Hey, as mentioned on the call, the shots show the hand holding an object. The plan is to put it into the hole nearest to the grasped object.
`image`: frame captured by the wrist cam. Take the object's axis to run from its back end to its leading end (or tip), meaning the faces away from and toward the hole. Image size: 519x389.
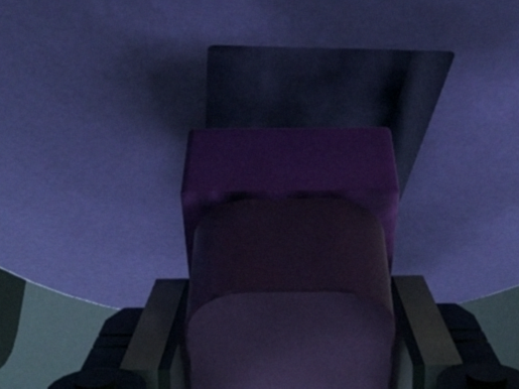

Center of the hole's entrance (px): (308, 169)
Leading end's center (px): (289, 262)
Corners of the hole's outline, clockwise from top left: (207, 44), (456, 51), (379, 257), (201, 256)
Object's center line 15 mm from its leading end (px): (290, 331)
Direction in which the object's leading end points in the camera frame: [-0.01, -0.61, 0.79]
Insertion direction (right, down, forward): [-0.04, -0.81, 0.58]
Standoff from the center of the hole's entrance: 11.9 mm
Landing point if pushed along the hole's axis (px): (287, 203)
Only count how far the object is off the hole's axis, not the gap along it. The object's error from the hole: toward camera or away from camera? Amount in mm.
Away from camera, 11.6 mm.
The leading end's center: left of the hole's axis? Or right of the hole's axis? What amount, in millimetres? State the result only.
4.2 mm left
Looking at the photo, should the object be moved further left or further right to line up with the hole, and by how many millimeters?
Further right, 4.2 mm
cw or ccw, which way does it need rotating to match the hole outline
cw
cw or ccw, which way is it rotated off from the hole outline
ccw
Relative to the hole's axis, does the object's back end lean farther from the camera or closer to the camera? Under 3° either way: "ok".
Closer
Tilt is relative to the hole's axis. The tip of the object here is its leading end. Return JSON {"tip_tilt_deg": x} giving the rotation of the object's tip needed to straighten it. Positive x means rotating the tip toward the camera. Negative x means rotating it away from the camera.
{"tip_tilt_deg": 17}
